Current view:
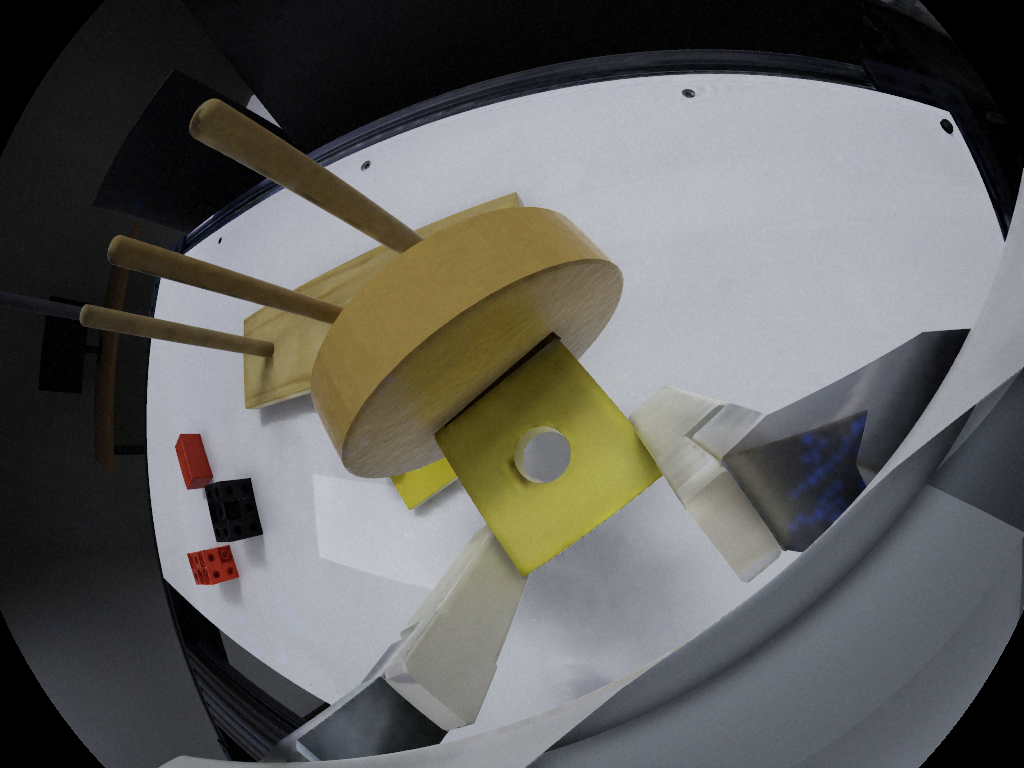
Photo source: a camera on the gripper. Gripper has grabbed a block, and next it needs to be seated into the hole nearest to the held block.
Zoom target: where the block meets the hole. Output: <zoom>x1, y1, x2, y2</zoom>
<zoom>370, 280, 730, 640</zoom>
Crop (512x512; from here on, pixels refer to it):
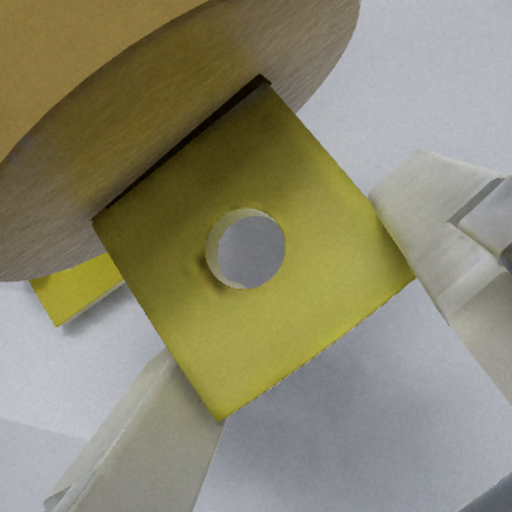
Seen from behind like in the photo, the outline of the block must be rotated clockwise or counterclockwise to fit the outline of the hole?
counterclockwise
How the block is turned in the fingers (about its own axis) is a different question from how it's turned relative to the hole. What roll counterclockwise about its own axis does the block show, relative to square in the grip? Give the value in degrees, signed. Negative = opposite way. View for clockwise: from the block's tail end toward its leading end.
-8
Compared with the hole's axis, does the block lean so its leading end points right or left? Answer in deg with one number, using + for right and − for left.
0
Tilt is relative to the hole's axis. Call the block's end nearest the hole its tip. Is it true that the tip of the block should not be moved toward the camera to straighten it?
No
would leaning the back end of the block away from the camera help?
yes
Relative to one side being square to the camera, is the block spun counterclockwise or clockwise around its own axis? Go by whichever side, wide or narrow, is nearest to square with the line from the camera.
Counterclockwise
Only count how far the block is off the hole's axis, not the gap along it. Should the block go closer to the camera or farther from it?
Farther
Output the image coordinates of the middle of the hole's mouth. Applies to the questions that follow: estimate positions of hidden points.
[179, 152]
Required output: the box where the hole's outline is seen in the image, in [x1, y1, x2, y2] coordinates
[88, 72, 272, 221]
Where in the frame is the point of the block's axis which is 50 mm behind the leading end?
[320, 346]
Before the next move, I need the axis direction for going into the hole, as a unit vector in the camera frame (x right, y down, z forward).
[-0.58, -0.77, 0.27]
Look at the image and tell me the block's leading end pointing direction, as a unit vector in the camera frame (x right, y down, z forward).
[-0.55, -0.72, 0.42]
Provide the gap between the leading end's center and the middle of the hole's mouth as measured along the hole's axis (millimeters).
2.8 mm
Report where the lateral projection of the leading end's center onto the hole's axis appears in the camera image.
[186, 162]
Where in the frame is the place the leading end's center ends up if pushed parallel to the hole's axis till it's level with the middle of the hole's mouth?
[176, 150]
